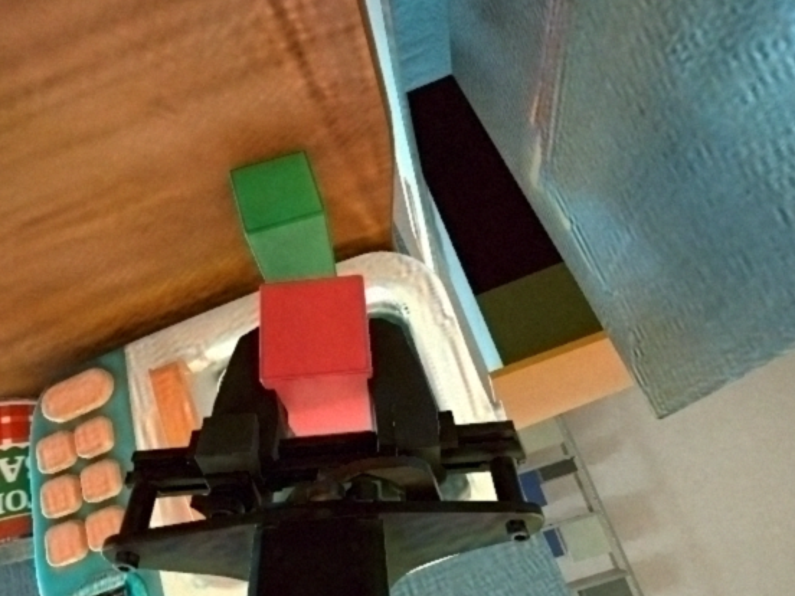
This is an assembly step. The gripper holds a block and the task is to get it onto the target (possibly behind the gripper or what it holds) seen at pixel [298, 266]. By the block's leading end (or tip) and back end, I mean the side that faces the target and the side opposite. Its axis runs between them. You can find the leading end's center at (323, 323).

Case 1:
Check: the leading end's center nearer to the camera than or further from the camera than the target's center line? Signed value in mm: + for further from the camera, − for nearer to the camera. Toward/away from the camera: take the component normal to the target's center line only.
-25.3

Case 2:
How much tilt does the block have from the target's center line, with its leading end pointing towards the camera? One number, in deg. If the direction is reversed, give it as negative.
-2.0

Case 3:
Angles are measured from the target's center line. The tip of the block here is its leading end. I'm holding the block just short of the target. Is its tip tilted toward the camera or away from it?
Away from the camera.

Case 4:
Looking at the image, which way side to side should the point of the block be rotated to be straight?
Left

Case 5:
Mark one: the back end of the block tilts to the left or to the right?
left

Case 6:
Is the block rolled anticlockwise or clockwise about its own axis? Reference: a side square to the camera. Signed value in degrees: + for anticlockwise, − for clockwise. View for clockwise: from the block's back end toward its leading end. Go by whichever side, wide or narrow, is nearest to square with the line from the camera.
5.3
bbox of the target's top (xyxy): [243, 211, 341, 309]
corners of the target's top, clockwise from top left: (243, 234), (327, 211), (341, 290), (276, 309)
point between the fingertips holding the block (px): (323, 349)
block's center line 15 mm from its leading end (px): (325, 365)
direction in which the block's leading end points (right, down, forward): [-0.07, -0.91, 0.40]
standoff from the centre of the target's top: 38.5 mm
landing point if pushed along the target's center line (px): (294, 229)
